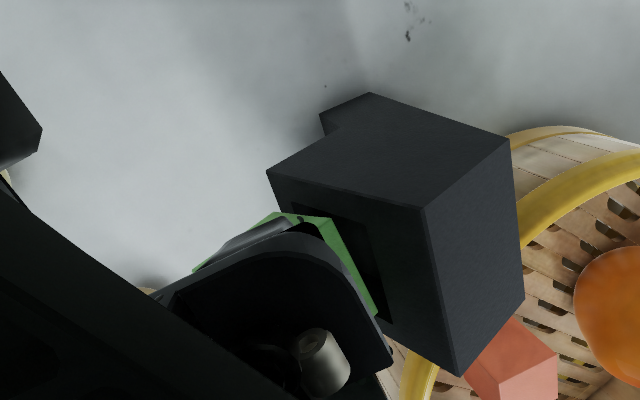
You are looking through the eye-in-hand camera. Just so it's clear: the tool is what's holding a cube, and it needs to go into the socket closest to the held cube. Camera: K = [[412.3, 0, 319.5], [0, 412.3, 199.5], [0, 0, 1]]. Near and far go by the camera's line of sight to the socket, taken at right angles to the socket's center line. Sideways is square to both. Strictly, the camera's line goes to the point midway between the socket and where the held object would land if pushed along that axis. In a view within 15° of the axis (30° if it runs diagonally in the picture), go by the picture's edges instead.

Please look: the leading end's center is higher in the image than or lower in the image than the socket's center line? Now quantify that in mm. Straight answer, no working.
higher, 4 mm
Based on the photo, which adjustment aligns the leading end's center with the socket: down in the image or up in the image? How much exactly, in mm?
down, 4 mm
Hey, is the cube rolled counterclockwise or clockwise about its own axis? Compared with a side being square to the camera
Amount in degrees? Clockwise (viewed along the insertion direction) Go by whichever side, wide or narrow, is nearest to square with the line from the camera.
clockwise, 29°
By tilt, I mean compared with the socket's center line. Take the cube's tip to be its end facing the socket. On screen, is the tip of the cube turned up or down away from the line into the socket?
up
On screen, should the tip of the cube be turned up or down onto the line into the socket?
down
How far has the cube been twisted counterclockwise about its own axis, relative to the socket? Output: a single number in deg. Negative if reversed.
10
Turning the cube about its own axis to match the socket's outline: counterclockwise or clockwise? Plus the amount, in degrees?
clockwise, 10°
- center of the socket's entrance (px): (339,260)
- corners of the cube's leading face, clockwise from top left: (273,210), (332,216), (381,312), (318,288)
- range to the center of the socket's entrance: 13.6 cm
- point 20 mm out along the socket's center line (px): (292,297)
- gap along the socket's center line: 4 mm
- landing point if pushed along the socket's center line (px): (332,251)
